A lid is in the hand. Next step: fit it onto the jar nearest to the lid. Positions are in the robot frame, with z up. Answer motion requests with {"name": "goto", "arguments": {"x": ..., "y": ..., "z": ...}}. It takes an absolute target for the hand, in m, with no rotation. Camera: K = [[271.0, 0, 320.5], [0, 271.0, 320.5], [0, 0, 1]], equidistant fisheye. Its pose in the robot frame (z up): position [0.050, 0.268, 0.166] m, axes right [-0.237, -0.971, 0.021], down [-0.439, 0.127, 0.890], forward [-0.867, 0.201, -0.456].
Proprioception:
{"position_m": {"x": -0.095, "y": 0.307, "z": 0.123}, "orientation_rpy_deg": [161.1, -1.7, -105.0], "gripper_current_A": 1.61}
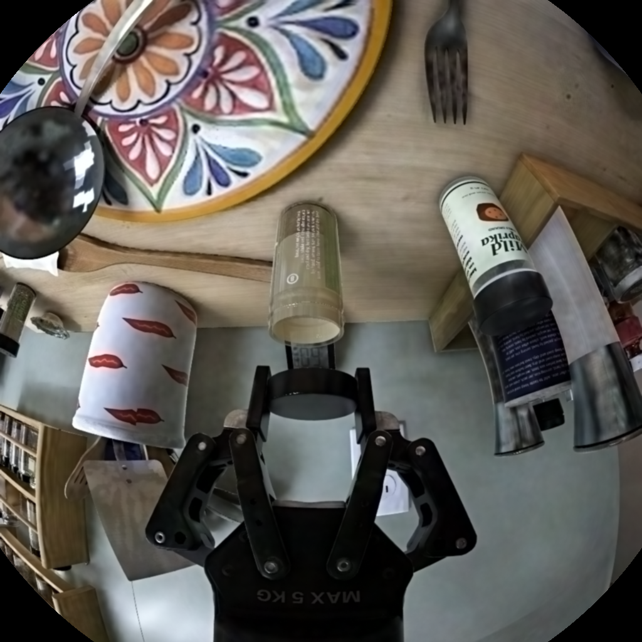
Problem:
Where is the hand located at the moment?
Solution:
{"x": -0.095, "y": 0.307, "z": 0.123}
